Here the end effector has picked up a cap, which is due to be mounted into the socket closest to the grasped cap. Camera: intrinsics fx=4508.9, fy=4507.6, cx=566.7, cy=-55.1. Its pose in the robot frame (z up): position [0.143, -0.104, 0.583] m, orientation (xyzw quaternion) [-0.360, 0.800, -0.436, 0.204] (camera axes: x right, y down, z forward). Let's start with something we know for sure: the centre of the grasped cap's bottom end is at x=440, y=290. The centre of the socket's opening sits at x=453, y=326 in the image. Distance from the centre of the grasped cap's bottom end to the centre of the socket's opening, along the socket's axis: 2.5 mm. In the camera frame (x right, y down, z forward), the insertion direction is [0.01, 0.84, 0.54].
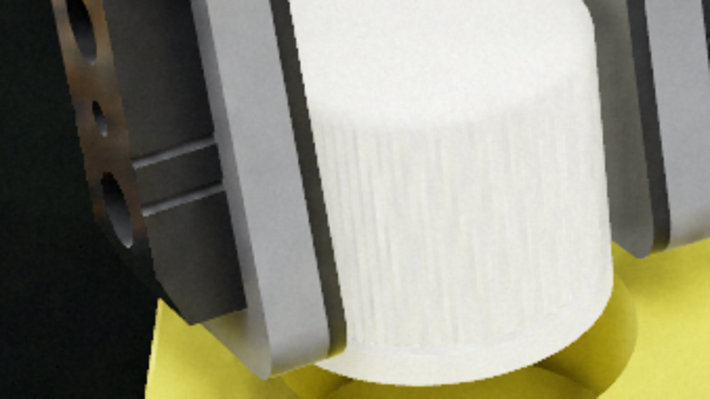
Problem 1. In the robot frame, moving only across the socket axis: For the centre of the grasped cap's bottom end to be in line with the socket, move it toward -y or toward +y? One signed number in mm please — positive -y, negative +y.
-0.4
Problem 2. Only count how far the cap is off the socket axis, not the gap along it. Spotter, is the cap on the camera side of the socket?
No
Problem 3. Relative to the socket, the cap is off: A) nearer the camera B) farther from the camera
B
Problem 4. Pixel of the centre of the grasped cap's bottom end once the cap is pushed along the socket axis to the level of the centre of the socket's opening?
x=441, y=314
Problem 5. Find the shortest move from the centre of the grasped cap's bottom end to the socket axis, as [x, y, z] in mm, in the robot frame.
[-2.0, 0.4, 0.0]
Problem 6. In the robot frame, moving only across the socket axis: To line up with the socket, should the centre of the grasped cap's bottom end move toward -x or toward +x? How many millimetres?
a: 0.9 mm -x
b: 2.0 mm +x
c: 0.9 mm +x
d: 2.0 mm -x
d
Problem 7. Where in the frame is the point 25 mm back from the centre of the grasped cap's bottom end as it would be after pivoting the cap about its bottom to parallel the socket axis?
x=431, y=42
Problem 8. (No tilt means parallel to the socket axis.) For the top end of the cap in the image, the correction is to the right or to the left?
right
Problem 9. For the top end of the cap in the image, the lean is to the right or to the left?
left
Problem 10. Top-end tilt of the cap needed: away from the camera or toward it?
The top end needs tilting 5° toward the camera.
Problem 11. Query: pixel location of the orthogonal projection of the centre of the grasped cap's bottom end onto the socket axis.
x=452, y=303
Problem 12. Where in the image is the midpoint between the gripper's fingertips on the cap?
x=442, y=201
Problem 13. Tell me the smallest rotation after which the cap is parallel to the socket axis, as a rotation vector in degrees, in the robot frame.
[-1, -6, 0]
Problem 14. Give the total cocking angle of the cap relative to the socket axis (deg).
6°
